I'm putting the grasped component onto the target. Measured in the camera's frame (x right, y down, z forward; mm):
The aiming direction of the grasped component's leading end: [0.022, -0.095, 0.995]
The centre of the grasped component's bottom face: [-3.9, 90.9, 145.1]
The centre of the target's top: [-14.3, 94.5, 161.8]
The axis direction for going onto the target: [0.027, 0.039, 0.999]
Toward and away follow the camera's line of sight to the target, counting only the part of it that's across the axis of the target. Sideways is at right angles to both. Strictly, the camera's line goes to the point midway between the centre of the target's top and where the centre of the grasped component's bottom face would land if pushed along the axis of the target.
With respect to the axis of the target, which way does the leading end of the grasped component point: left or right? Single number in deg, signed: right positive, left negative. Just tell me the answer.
-1

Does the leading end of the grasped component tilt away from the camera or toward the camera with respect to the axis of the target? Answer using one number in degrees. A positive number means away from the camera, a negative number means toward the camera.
-8

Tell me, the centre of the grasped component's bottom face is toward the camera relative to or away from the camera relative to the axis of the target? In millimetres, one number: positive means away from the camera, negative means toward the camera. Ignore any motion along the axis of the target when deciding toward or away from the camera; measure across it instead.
-4.6

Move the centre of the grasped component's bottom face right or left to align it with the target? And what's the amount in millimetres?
10.3 mm left
